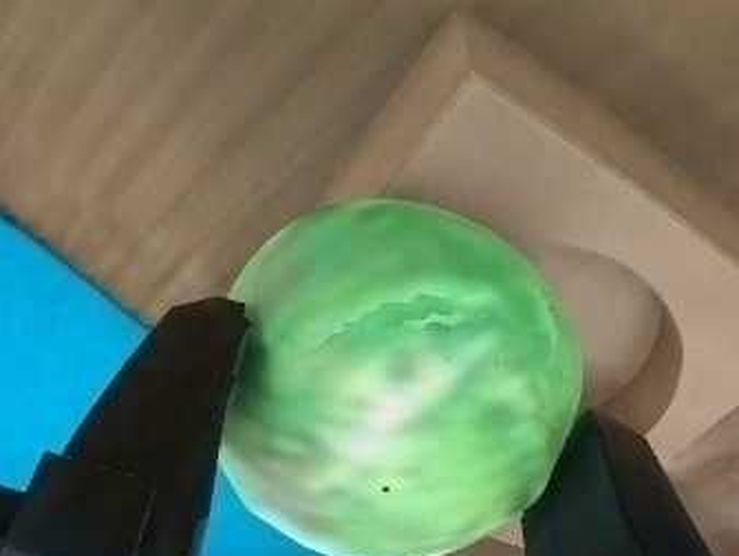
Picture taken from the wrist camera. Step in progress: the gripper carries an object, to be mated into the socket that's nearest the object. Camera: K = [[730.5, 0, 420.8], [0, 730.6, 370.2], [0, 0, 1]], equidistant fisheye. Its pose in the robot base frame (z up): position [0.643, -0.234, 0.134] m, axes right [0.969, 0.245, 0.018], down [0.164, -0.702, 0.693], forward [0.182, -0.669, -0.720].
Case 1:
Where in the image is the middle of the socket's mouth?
(525, 385)
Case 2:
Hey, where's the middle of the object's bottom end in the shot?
(389, 377)
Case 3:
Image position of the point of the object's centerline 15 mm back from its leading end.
(389, 435)
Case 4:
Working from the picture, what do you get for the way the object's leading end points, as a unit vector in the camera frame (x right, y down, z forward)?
[-0.04, -0.57, 0.82]
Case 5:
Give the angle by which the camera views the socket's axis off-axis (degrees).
46
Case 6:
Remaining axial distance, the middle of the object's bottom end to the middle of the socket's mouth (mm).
11.4 mm
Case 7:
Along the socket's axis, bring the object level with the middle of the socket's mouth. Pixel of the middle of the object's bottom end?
(390, 333)
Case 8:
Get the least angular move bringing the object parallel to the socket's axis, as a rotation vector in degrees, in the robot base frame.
[9, 1, 0]
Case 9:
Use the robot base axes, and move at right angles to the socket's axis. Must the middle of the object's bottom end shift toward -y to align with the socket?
Yes
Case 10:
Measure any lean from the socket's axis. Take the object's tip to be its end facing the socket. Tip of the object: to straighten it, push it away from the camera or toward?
Toward
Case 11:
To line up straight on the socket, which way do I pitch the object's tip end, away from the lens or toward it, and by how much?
Toward the lens, 9°
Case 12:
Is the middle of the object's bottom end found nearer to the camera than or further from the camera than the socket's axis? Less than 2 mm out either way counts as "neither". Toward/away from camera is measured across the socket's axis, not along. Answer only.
Nearer
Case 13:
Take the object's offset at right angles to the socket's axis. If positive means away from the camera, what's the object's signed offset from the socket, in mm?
-16.1 mm
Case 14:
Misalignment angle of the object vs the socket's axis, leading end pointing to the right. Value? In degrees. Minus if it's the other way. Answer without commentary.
-2
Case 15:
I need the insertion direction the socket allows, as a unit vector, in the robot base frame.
[0.00, 0.00, -1.00]
